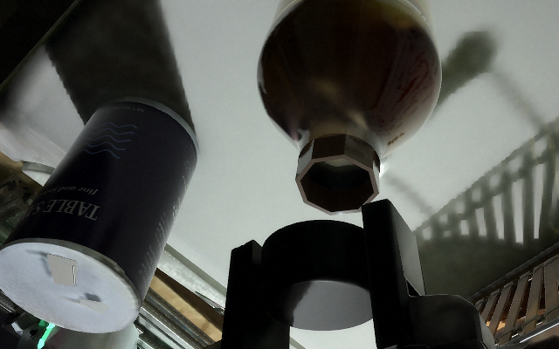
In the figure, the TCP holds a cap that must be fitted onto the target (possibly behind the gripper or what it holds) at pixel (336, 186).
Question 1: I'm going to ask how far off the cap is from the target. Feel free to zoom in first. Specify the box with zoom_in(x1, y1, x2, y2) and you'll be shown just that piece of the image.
zoom_in(200, 79, 470, 349)
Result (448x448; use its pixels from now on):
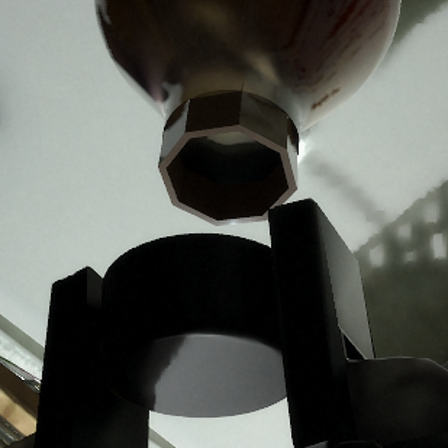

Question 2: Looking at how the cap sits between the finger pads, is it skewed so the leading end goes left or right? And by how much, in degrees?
0°

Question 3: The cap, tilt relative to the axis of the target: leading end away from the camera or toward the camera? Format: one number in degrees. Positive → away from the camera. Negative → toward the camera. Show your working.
Leading end at [200, 287]
10 mm back along its center line: [202, 345]
If it were straight, that would be at [195, 339]
The difference has a component of 6.2 px away from the camera
At about 4.07 px/mm, that's 6.2 / 4.07 = 1.5 mm
Its tail end leans asin(1.5 / 10) = 9° that way, so its leading end points toward the camera
Answer: -9

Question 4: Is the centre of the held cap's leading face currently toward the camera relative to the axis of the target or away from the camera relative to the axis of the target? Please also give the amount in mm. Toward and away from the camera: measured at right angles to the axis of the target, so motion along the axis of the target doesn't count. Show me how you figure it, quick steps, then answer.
Leading end at [200, 287], target at [227, 178]
Gap along the axis ≈ 28.2 mm
Pushed straight on, it lands at [214, 167]
Its miss has a component of 9.4 px toward the camera
Scale that way ≈ 4.07 px/mm
Offset = 9.4 / 4.07 = 2.3 mm
Answer: toward, 2.3 mm

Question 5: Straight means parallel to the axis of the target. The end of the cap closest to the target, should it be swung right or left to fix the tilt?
It should be swung right.

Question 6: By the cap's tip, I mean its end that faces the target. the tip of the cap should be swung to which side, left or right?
right

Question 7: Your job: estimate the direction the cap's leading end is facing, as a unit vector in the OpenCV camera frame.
[0.03, -0.77, 0.63]

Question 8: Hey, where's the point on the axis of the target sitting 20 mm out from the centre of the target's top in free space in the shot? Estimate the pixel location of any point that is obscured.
[219, 260]

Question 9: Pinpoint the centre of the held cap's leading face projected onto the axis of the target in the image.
[216, 299]
